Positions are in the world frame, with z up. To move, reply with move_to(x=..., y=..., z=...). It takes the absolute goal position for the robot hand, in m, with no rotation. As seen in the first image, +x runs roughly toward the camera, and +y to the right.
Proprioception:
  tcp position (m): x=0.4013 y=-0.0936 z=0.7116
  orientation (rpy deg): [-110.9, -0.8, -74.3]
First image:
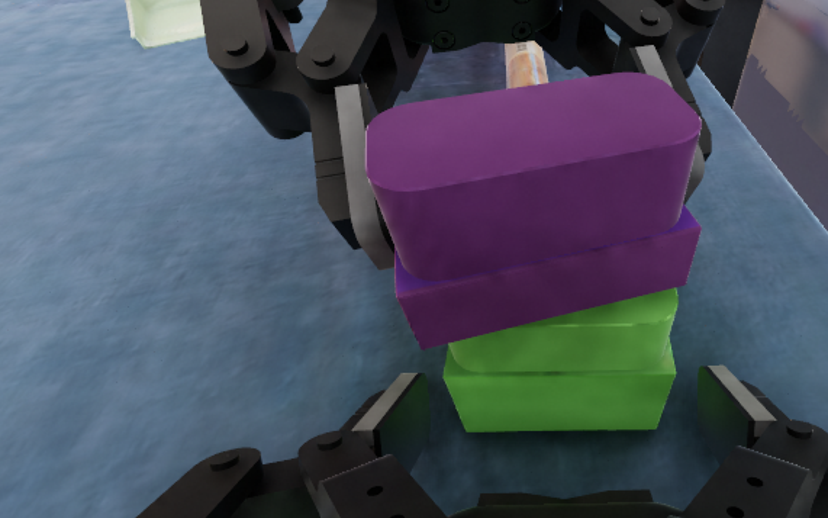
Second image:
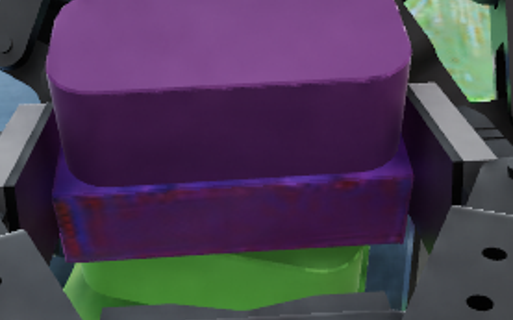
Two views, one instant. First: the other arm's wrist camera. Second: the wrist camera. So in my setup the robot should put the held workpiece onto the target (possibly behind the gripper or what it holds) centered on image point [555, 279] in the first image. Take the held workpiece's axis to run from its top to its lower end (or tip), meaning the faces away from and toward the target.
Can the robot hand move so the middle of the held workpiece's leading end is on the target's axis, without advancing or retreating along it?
move_to(x=0.4022, y=-0.0908, z=0.7116)
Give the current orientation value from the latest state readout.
[-110.9, -0.8, -74.3]
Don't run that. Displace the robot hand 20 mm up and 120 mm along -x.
move_to(x=0.2813, y=-0.0936, z=0.7316)
